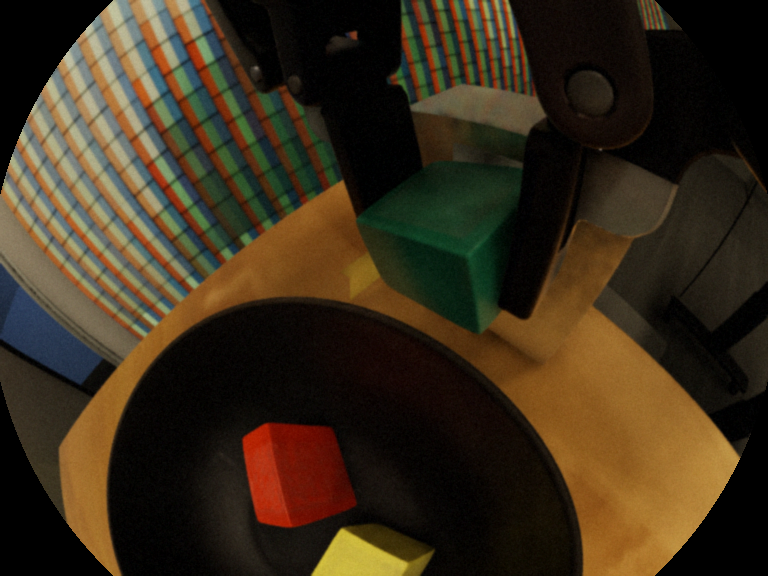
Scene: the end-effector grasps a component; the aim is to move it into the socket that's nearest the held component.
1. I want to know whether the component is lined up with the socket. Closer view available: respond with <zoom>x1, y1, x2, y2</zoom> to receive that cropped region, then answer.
<zoom>350, 60, 650, 360</zoom>
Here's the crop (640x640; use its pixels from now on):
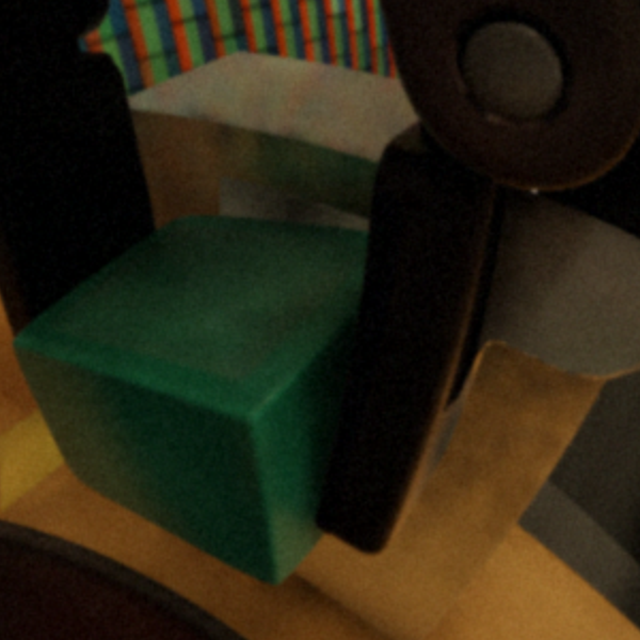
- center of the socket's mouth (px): (328, 289)
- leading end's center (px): (300, 296)
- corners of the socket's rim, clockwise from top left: (209, 171), (478, 264), (432, 415), (221, 312)
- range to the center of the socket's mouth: 8.0 cm
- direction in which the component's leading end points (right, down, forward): [0.70, -0.66, 0.27]
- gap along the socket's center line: 0.34 cm
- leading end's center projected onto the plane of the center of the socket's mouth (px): (312, 284)
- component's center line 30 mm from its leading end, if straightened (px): (154, 441)
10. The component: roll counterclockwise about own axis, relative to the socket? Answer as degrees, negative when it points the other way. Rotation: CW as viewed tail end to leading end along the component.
13.7
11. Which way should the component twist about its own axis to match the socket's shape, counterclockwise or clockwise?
clockwise
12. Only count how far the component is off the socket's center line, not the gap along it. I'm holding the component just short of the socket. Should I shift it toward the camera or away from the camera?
I should shift it toward the camera.
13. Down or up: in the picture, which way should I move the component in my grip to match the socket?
down
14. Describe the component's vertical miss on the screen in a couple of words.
Too far up
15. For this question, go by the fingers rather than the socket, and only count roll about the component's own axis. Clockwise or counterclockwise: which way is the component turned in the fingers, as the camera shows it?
counterclockwise
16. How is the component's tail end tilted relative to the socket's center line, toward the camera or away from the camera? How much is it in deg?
toward, 0.2°
